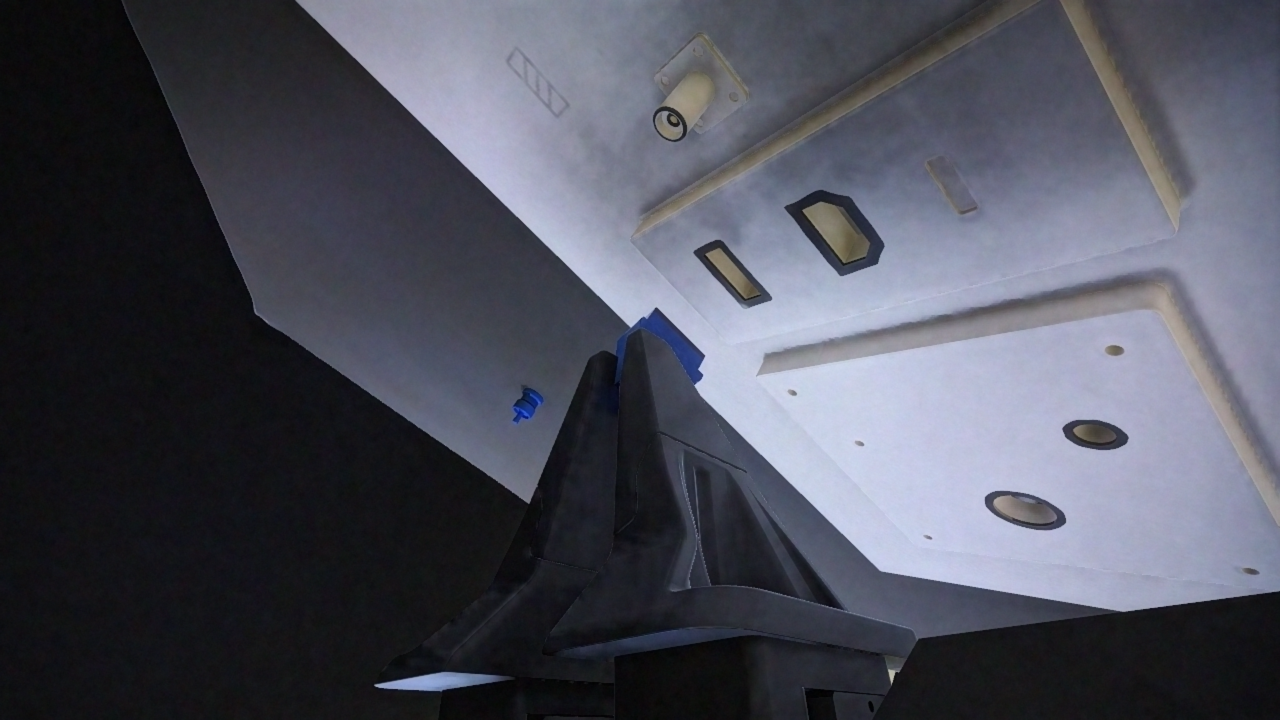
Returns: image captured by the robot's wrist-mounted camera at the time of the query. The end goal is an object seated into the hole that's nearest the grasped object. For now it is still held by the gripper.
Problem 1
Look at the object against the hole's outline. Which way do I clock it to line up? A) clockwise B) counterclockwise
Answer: A
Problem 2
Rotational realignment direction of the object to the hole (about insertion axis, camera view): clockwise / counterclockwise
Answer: clockwise
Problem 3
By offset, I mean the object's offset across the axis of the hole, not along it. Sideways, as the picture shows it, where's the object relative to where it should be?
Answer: Too far left
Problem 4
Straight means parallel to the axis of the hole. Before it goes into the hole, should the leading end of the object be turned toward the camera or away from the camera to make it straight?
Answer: toward
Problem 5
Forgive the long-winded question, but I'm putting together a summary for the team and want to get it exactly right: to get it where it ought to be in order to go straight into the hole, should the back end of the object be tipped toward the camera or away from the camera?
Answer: Away
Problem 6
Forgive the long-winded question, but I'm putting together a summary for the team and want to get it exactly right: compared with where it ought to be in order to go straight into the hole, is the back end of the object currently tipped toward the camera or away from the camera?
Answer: Toward
